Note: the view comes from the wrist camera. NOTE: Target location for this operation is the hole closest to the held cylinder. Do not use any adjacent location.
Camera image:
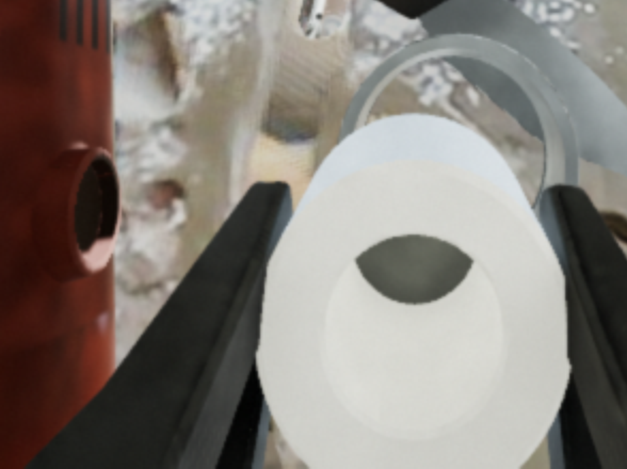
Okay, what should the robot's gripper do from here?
Swing the held cylinder's rear end 9° up in the image, pivoting on its leading end. Shift the held cylinder 6.9 mm right and 9.8 mm up in the image. Then slide it straight in.
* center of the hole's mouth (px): [457, 159]
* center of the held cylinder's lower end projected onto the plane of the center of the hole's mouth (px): [414, 226]
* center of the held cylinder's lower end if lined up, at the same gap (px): [458, 161]
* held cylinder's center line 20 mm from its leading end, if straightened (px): [411, 258]
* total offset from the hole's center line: 12.0 mm
